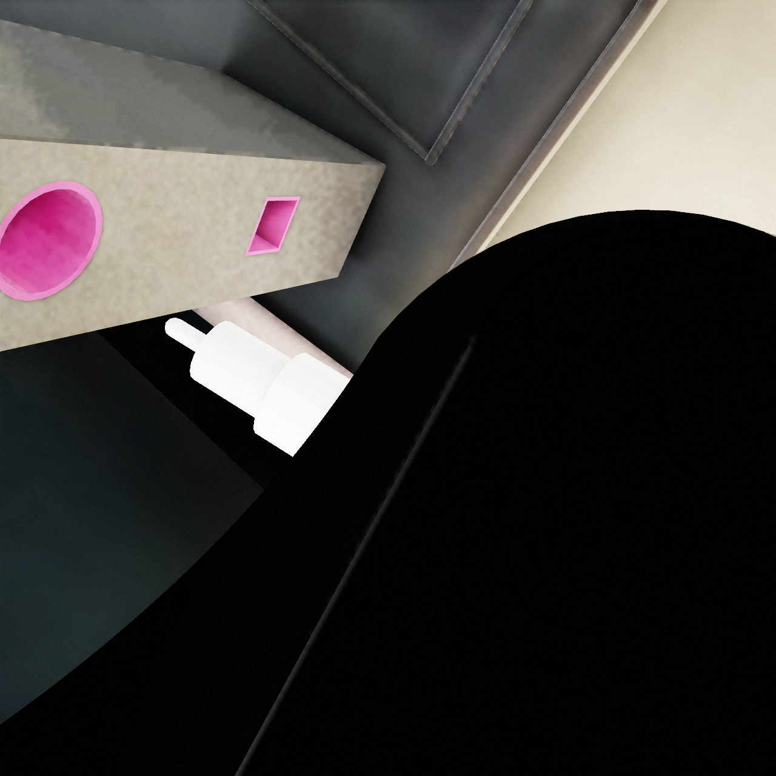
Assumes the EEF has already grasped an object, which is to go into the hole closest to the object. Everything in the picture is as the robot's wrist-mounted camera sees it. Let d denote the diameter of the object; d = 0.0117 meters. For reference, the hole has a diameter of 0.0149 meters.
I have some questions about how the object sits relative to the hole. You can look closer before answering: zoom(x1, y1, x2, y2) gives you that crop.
zoom(0, 80, 430, 510)
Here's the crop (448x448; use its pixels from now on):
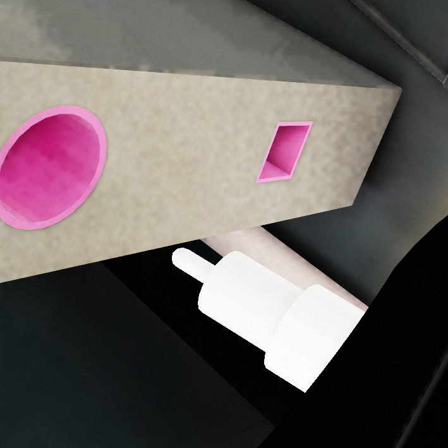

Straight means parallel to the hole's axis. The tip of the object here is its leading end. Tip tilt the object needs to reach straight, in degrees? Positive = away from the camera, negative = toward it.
+3.8°

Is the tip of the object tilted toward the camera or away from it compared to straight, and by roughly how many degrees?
Toward the camera, 3.8°

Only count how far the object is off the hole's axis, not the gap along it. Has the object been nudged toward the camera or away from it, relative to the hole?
Away from it

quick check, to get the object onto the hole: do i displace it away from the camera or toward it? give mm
toward the camera, 4.4 mm

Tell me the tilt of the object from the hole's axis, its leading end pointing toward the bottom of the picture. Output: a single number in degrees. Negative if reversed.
2.6

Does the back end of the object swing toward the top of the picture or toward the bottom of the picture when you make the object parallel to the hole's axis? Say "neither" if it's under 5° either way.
neither

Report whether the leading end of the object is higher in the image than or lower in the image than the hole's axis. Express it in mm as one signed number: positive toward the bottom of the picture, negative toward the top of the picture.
0.0
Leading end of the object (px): [174, 253]
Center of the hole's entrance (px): [52, 169]
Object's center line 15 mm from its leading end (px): [273, 314]
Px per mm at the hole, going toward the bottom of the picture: 8.2
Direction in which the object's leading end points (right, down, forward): [-0.85, -0.51, 0.16]
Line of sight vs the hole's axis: 50.6°
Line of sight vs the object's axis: 63.9°
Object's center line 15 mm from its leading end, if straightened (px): [268, 317]
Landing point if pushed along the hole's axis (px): [71, 183]
